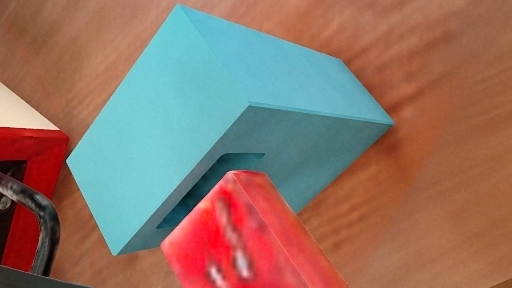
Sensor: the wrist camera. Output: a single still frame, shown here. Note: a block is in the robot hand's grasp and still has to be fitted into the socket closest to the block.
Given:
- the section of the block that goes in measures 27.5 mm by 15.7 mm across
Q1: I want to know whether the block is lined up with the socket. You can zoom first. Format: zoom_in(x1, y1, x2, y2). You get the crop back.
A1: zoom_in(120, 58, 350, 288)
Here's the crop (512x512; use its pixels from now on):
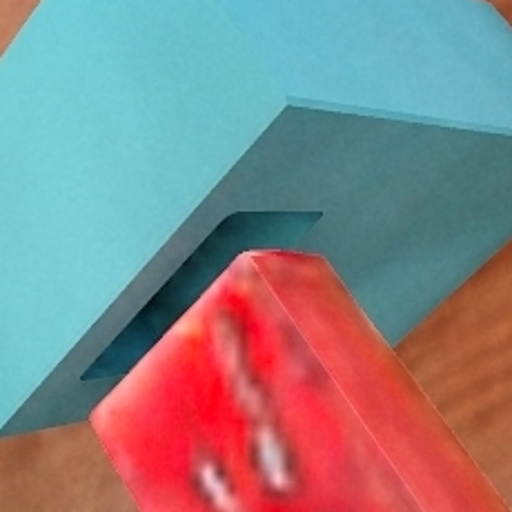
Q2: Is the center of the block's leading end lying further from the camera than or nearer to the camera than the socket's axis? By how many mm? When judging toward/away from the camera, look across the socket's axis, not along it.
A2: 0.4 mm nearer
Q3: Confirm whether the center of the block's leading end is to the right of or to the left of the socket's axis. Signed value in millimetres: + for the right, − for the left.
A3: -1.8
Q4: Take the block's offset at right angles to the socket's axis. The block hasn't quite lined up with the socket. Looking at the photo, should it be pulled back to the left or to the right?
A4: It should be pulled back to the right.
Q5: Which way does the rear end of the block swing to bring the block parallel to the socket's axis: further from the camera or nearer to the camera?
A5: Further
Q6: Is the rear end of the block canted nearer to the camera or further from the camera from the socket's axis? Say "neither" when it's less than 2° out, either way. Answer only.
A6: Nearer
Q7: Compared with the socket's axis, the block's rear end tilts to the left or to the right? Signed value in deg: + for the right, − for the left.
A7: 1.3
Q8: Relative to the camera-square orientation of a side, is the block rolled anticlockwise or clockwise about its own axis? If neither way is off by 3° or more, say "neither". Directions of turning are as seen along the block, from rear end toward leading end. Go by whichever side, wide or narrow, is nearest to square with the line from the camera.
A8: Anticlockwise
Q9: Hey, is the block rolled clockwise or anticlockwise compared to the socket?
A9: Clockwise
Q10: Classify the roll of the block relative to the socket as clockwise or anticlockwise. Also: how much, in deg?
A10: 4.8° clockwise
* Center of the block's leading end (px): (204, 331)
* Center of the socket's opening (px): (201, 296)
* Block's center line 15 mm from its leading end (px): (278, 445)
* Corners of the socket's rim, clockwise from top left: (230, 210), (327, 211), (179, 365), (75, 381)
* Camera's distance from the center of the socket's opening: 12.5 cm
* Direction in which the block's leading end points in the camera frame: [-0.54, -0.72, 0.43]
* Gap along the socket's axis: 3.8 mm
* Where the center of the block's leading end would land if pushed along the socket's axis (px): (187, 303)
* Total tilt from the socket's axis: 2.8°
